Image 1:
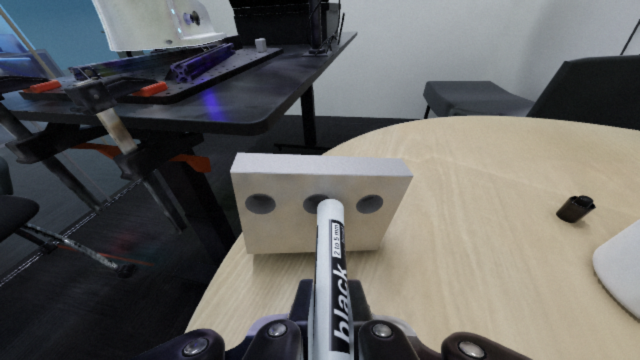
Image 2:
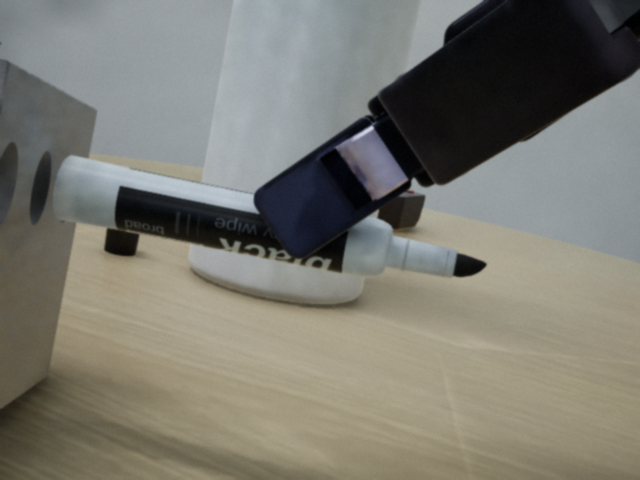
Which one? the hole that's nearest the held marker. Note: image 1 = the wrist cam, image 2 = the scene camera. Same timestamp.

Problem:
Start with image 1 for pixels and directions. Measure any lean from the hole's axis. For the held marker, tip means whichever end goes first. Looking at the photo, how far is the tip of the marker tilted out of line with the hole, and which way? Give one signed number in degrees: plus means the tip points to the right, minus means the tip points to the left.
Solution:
8°

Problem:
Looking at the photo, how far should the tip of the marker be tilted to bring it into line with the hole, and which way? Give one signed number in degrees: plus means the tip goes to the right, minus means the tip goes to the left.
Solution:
-8°

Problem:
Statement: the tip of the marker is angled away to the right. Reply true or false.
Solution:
true

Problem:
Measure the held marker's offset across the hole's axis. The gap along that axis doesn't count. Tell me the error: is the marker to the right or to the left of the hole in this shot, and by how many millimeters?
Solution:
To the right, 9.0 millimeters
